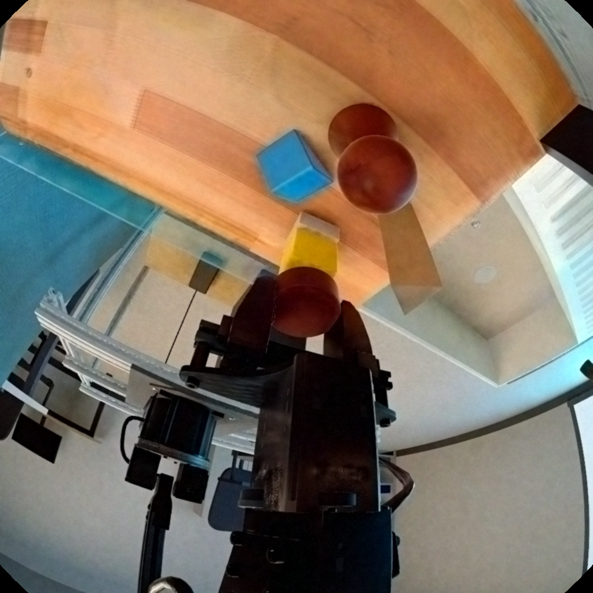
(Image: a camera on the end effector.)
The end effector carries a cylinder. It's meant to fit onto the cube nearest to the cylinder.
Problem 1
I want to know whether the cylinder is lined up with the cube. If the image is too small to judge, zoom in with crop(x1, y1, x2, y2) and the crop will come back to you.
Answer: crop(250, 220, 380, 350)
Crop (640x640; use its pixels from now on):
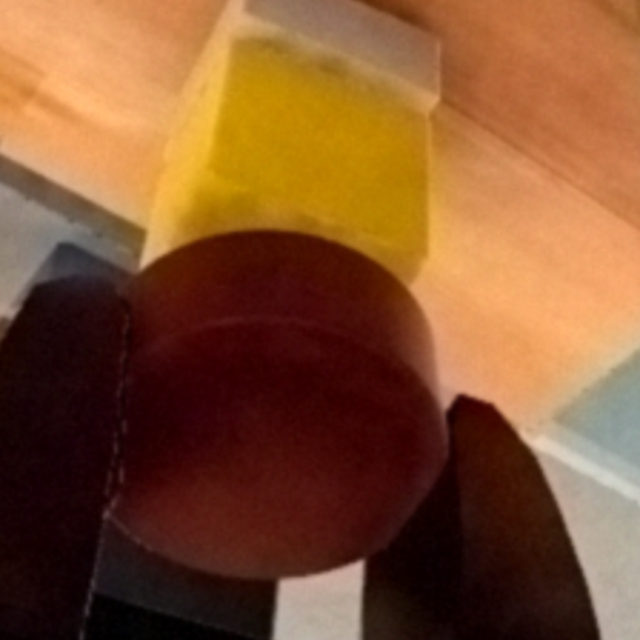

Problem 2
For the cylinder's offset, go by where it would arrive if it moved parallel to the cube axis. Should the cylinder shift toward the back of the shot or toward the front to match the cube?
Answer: Toward the front

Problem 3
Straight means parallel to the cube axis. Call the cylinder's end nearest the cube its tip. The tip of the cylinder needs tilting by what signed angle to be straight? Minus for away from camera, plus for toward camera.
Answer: +8°

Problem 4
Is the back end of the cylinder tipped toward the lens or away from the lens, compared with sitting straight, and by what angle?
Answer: Toward the lens, 8°

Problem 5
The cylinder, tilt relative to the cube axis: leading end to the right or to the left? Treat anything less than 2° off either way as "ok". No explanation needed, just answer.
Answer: Left

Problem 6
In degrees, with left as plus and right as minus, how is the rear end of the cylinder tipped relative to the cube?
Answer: -3°

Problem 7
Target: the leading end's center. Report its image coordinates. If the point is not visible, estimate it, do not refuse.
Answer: [266, 366]

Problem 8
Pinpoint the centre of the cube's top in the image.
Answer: [272, 296]

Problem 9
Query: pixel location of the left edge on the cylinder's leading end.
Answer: [95, 351]

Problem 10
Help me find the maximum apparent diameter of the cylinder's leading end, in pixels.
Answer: 342

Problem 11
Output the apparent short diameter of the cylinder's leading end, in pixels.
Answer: 261

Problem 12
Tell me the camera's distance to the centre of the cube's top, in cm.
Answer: 16.3 cm

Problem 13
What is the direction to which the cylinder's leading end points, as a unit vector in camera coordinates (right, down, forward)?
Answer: [0.04, -0.65, 0.76]

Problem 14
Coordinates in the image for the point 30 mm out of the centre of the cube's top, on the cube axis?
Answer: [247, 498]

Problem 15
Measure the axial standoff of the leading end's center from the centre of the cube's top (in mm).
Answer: 7.0

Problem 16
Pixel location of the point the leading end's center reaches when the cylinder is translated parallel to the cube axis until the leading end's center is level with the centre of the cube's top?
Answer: [271, 323]

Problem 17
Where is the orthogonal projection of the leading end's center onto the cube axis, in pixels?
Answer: [267, 339]

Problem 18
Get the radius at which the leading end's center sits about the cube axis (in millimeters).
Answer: 4.7
